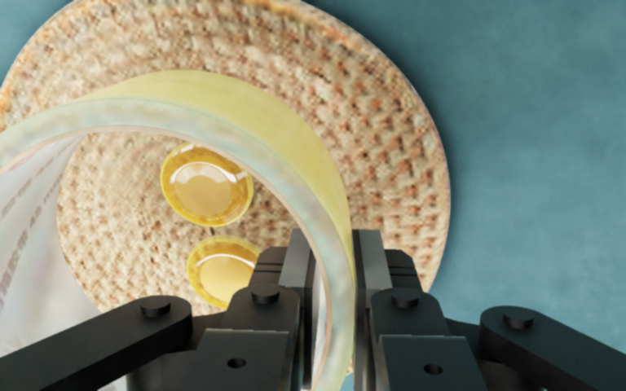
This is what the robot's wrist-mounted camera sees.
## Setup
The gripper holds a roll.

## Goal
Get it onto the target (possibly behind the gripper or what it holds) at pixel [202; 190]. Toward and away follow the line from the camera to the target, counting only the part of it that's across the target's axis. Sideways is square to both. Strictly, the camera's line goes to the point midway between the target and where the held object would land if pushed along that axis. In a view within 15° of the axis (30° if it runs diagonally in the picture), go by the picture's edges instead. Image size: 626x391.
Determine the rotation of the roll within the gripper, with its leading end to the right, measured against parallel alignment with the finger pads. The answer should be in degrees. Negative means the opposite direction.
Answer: -1

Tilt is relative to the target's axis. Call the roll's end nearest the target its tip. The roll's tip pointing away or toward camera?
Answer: away

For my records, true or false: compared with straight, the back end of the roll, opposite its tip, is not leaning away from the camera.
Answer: True

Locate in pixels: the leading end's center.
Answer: (192, 229)

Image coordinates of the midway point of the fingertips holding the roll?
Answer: (335, 277)

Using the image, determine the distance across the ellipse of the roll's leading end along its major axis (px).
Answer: 319

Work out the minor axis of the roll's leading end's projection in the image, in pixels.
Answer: 293

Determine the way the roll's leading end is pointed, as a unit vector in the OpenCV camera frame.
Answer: [0.03, -0.29, 0.96]

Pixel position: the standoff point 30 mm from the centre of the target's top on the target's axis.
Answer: (169, 240)

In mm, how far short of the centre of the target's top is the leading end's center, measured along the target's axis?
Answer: 23 mm

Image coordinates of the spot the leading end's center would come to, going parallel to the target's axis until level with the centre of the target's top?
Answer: (215, 191)

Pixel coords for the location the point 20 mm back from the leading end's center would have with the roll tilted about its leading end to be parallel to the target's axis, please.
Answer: (167, 269)
